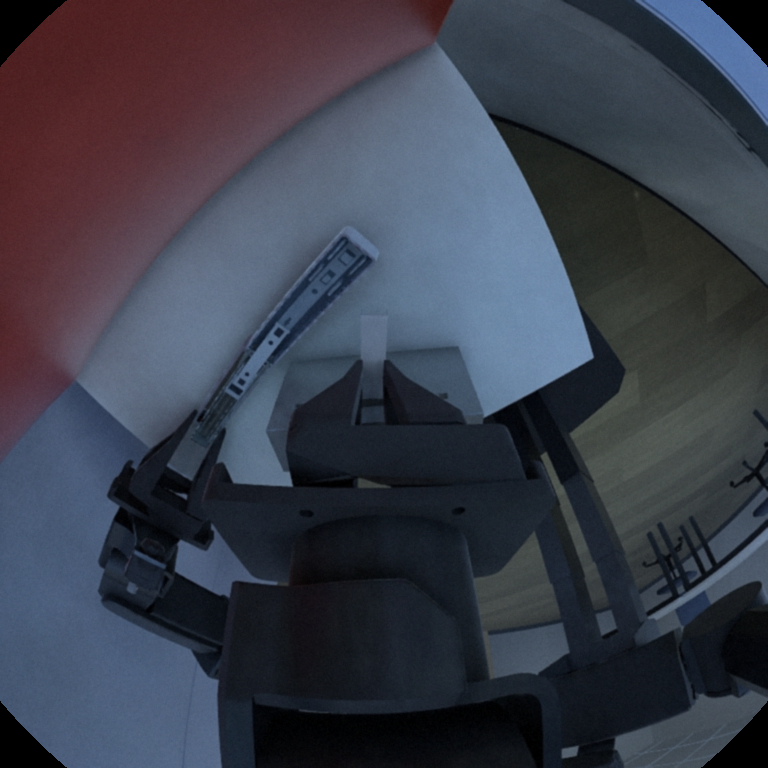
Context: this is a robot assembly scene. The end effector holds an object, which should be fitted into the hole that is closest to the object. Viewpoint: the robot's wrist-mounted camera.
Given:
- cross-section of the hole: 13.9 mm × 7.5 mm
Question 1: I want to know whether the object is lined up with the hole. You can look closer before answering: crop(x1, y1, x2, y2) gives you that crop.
crop(320, 320, 420, 420)
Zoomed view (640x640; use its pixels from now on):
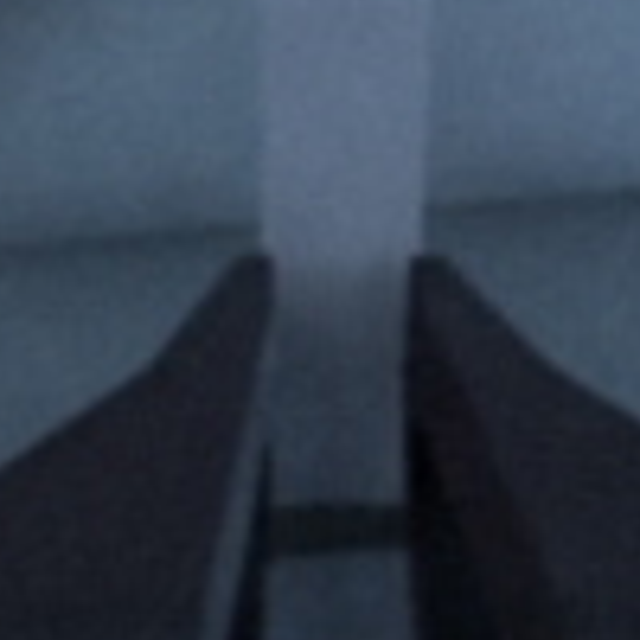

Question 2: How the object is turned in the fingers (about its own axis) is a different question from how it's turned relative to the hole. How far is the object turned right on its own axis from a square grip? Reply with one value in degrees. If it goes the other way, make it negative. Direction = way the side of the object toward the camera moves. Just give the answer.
-1

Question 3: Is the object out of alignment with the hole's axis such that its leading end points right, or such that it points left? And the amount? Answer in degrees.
left, 7°

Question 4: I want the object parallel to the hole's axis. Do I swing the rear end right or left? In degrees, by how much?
left, 7°

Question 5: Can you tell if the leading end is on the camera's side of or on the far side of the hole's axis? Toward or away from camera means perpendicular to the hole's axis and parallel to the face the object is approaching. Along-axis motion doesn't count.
far side

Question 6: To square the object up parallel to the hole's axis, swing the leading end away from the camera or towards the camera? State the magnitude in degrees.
towards, 1°

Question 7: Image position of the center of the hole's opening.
(342, 526)

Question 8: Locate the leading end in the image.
(335, 479)

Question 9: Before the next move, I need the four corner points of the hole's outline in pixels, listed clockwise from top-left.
(266, 506), (419, 493), (420, 547), (263, 560)

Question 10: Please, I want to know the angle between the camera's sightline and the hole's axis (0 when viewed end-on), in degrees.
51°

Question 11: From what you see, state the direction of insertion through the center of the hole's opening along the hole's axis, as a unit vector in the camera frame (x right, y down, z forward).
[0.09, 0.80, 0.59]

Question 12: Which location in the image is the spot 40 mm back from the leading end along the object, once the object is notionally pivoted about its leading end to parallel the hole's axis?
(278, 80)

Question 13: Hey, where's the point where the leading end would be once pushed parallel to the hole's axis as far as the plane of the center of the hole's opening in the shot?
(340, 513)
